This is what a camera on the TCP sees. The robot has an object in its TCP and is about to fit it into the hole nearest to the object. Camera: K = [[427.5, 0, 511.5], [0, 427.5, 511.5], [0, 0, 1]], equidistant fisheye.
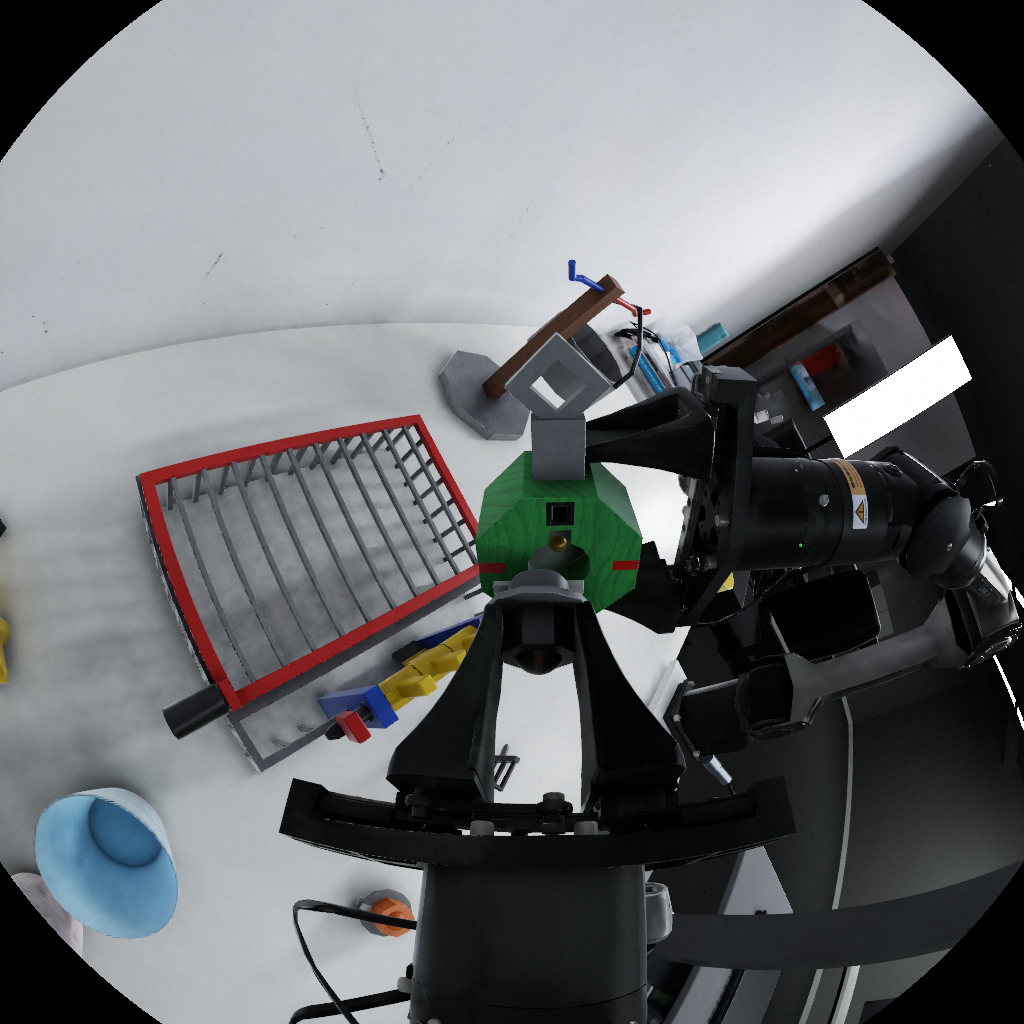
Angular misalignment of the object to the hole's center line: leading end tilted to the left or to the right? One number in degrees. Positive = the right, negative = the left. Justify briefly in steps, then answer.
Leading end at (538, 582)
30 mm back along its center line: (538, 653)
If it were straight, that would be at (538, 642)
The difference has a component of 1.1 px to the left
At about 2.83 px/mm, that's 1.1 / 2.83 = 0.4 mm
Its back end leans asin(0.4 / 30) = 1° that way, so its leading end points to the right
Final answer: 1
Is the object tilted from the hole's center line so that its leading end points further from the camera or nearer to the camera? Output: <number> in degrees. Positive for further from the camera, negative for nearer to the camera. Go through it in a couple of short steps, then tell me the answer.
Leading end at (538, 582)
30 mm back along its center line: (538, 653)
If it were straight, that would be at (538, 642)
The difference has a component of 13.3 px further from the camera
At about 1.7 px/mm, that's 13.3 / 1.7 = 7.8 mm
Its back end leans asin(7.8 / 30) = 15° that way, so its leading end points nearer to the camera
Final answer: -15
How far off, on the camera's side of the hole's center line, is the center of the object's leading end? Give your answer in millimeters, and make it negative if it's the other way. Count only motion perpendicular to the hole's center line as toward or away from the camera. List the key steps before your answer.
Leading end at (538, 582), hole at (559, 566)
Gap along the axis ≈ 7.0 mm
Pushed straight in, it lands at (538, 571)
Its miss has a component of 3.7 px further from the camera
Scale that way ≈ 1.83 px/mm
Offset = 3.7 / 1.83 = 2.0 mm
Final answer: -2.0
